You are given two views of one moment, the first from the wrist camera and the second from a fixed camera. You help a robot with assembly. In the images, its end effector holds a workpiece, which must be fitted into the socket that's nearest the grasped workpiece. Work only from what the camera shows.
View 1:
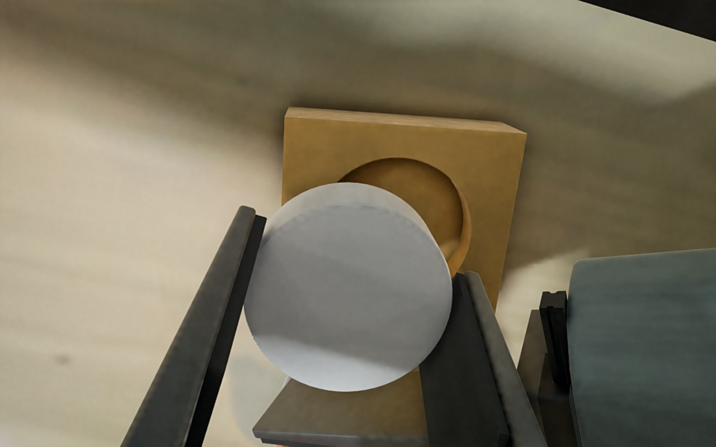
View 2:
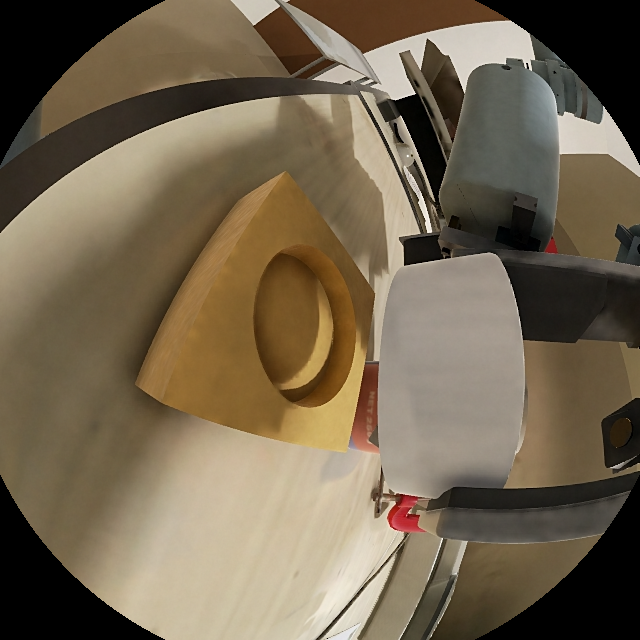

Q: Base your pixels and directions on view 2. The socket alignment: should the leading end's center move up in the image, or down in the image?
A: up

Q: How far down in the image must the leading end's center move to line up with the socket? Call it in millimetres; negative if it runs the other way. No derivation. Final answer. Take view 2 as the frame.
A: -16.3

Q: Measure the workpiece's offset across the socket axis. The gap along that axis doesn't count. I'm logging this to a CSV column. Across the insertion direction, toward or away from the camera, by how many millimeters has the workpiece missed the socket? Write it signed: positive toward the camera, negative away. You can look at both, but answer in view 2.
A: 8.3

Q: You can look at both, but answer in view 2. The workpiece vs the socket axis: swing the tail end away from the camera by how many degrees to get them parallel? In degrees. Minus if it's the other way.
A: 0

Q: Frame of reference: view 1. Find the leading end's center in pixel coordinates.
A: [346, 272]

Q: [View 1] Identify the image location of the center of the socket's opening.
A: [393, 235]

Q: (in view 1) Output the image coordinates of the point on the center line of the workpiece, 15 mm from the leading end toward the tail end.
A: [348, 295]

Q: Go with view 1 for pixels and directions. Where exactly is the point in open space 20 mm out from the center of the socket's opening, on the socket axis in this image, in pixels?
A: [402, 256]

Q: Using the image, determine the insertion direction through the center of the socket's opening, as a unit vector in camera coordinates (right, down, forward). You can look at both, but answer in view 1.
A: [-0.07, -0.32, 0.94]

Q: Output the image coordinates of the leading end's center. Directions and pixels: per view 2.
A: [419, 379]

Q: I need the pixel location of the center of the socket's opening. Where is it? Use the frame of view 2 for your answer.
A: [318, 324]

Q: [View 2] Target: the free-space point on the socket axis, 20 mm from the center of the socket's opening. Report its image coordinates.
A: [373, 319]

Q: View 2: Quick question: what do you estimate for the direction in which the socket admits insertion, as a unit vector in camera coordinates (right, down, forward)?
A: [-0.81, 0.09, 0.58]

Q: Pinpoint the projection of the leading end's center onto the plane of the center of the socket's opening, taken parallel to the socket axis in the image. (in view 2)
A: [303, 376]

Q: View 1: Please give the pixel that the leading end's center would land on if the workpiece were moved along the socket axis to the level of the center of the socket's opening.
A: [341, 231]
